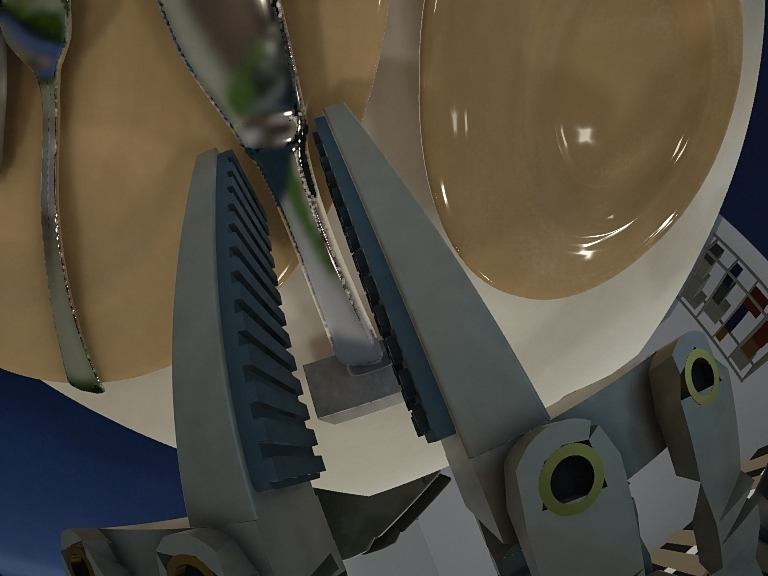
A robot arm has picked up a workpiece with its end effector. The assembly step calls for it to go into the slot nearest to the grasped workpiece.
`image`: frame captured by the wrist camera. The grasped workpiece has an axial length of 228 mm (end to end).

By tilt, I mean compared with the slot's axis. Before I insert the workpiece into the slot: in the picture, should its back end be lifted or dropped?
Dropped

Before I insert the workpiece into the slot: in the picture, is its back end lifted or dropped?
Lifted

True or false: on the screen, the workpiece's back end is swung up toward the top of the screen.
True

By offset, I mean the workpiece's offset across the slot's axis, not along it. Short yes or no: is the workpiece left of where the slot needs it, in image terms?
Yes

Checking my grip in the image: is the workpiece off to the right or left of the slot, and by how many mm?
Left, 4 mm

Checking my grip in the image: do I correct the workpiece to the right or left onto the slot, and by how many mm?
Right, 4 mm

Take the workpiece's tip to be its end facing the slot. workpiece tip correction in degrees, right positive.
-3

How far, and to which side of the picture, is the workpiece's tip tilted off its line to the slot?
3° to the right
